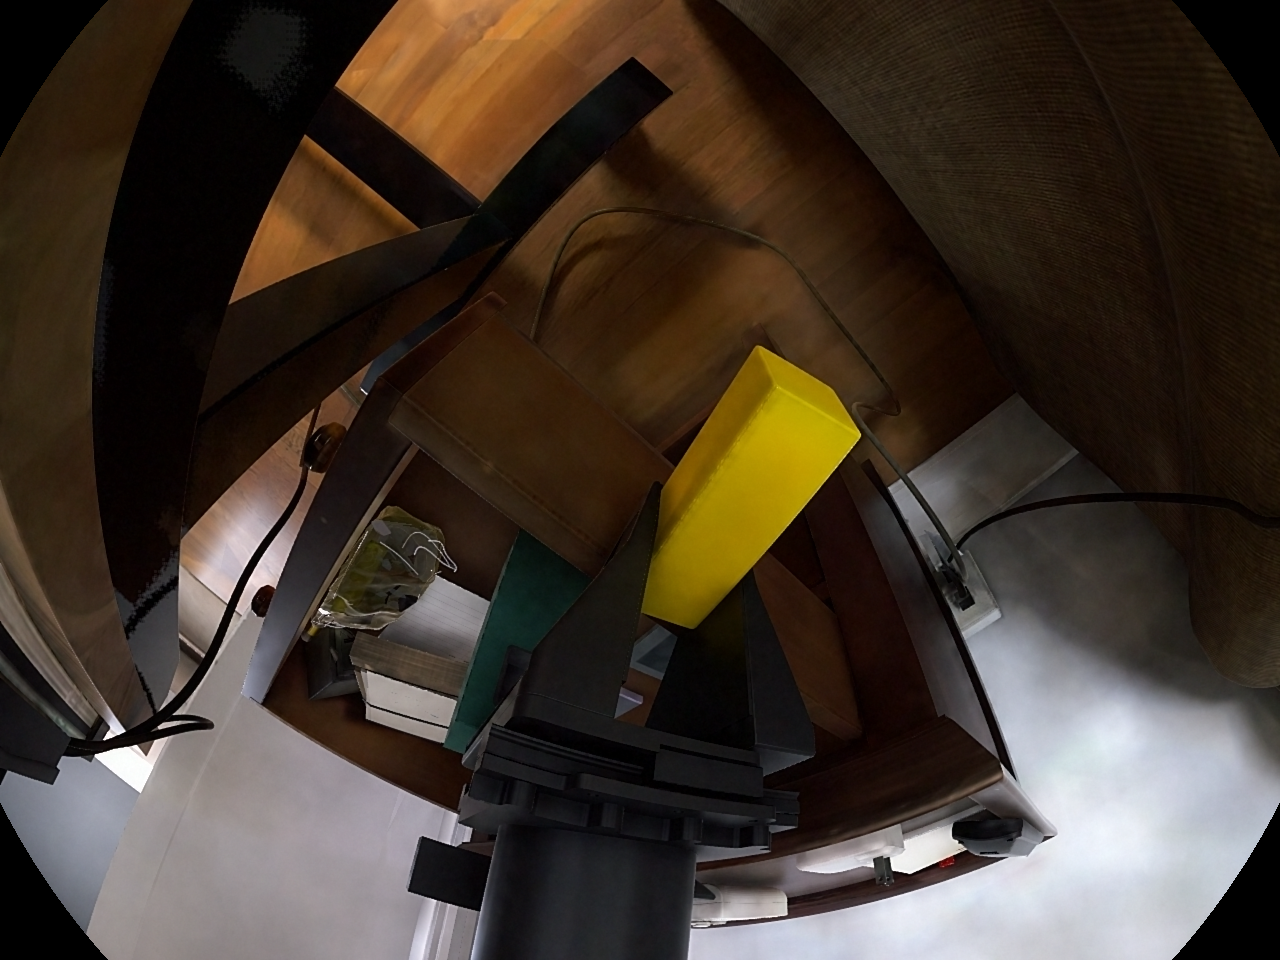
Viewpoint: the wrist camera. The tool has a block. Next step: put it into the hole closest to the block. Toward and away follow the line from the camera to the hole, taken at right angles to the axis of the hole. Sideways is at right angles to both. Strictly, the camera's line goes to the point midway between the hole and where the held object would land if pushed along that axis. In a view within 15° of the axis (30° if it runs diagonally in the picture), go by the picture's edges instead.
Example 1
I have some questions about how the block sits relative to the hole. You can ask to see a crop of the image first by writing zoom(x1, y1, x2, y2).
zoom(390, 350, 850, 810)
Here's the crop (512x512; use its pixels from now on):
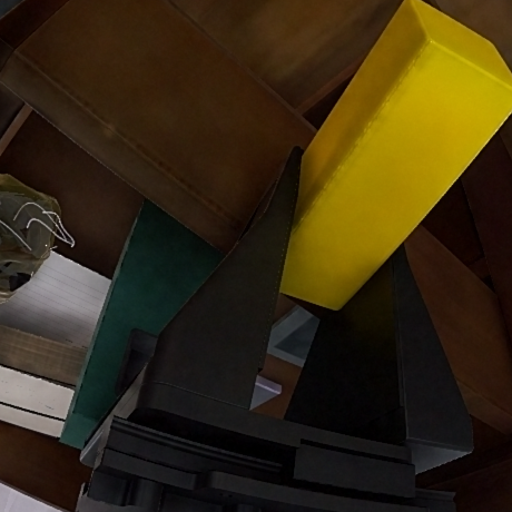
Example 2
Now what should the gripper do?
Move the block 13.2 mm left and 13.5 mm closer to the camera. Then slide it straight in.
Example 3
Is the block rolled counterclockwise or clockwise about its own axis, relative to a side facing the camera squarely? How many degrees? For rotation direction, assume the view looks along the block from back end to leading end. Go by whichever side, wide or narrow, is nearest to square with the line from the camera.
27.0° counterclockwise
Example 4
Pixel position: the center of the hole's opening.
(162, 374)
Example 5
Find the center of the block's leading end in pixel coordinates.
(298, 263)
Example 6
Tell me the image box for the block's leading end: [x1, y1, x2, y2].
[253, 216, 339, 314]
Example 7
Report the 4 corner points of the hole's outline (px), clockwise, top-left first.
(134, 330), (203, 355), (192, 419), (116, 394)
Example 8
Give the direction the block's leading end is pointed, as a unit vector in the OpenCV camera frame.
[-0.45, 0.71, 0.54]
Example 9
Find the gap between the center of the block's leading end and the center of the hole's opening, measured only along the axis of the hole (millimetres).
73.9
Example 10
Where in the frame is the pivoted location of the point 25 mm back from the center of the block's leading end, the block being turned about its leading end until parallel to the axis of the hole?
(342, 209)
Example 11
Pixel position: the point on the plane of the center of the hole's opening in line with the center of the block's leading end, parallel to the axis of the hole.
(207, 372)
